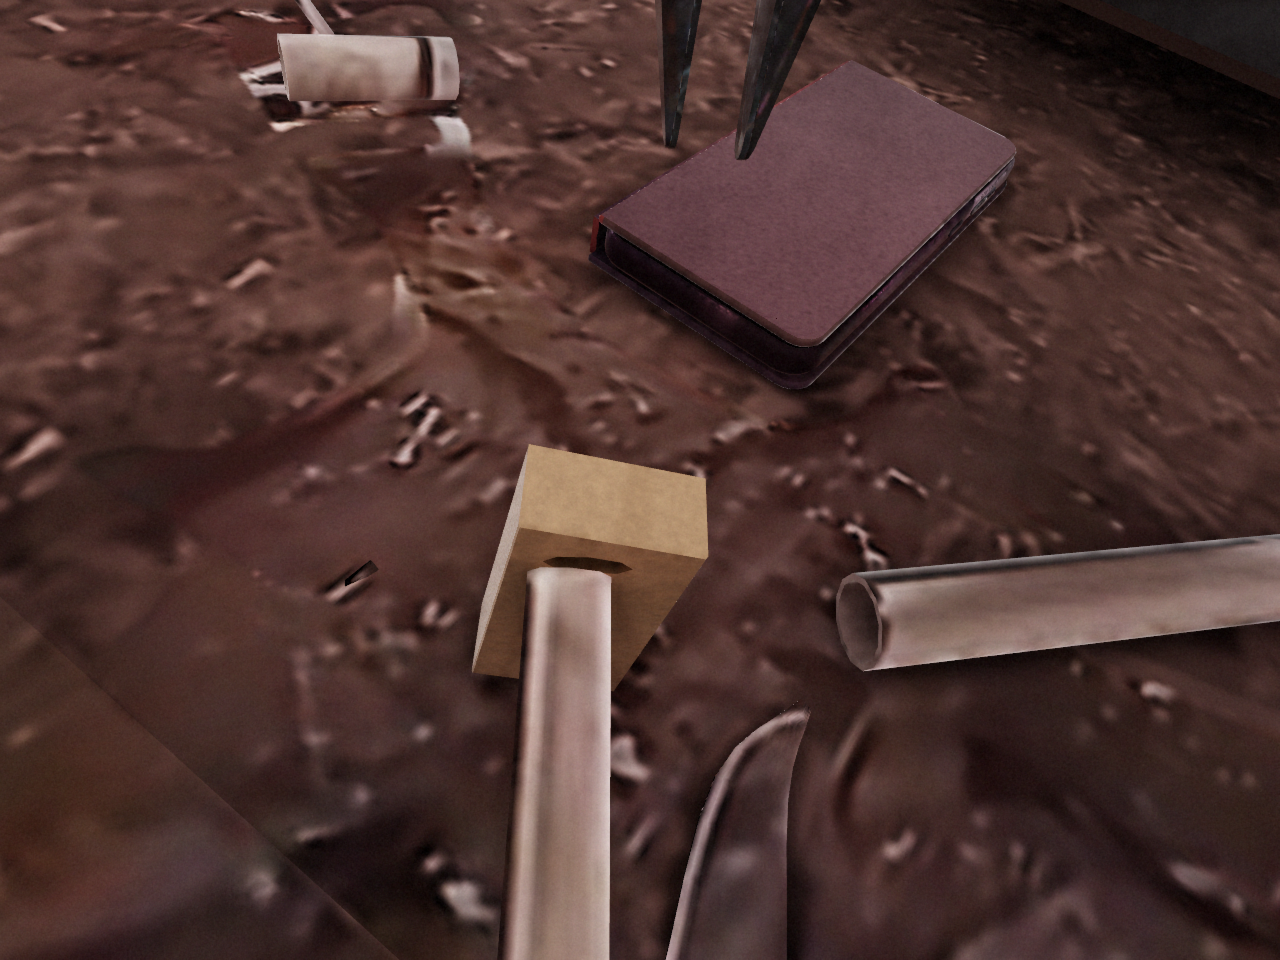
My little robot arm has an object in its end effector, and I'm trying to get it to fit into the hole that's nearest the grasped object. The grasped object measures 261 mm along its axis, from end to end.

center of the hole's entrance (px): x=587, y=565
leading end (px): x=569, y=574
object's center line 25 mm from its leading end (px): x=563, y=720
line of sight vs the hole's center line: 60°
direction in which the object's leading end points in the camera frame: [-0.02, -0.79, 0.61]
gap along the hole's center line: 1 mm
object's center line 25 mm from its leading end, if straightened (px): x=557, y=720
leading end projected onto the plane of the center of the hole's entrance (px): x=569, y=570
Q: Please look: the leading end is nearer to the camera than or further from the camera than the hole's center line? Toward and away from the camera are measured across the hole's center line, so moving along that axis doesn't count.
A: further
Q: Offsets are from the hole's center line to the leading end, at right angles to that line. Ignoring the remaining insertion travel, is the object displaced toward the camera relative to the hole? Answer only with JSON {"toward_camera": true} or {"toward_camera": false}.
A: {"toward_camera": false}
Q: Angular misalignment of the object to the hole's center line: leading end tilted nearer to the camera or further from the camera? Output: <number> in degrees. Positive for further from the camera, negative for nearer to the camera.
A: 1
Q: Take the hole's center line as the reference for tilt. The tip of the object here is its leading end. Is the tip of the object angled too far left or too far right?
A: Too far left
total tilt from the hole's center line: 2°
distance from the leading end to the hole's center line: 4 mm
